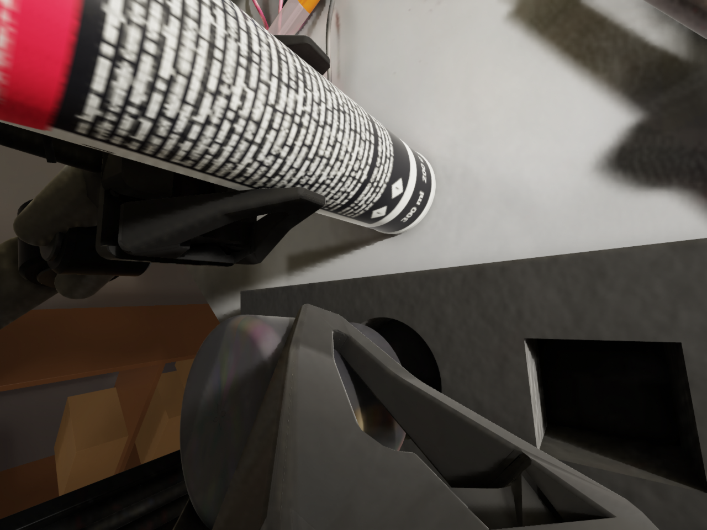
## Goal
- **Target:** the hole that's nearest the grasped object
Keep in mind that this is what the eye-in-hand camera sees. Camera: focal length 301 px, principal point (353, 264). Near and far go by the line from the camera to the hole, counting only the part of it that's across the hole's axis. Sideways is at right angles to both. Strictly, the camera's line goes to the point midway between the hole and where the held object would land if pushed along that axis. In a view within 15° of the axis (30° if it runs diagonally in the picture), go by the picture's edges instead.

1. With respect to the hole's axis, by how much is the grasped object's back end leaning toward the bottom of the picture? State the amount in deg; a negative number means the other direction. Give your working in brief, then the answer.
Leading end at (347, 393)
50 mm back along its center line: (221, 416)
If it were straight, that would be at (222, 447)
The difference has a component of 29.3 px toward the top of the picture
At about 4.22 px/mm, that's 29.3 / 4.22 = 6.9 mm
Its back end leans asin(6.9 / 50) = 8° that way, so its leading end points toward the bottom of the picture
So: -8
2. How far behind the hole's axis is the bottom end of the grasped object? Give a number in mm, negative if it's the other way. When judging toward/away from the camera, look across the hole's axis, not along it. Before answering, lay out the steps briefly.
Leading end at (347, 393), hole at (384, 376)
Gap along the axis ≈ 31.5 mm
Pushed straight in, it lands at (390, 375)
Its miss has a component of 5.2 px toward the viewer
Scale that way ≈ 1.76 px/mm
Offset = 5.2 / 1.76 = 3.0 mm
So: -3.0
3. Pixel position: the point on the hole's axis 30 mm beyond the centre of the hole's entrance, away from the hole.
(344, 393)
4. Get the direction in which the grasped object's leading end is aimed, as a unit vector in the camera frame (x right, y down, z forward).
[0.64, 0.20, 0.74]
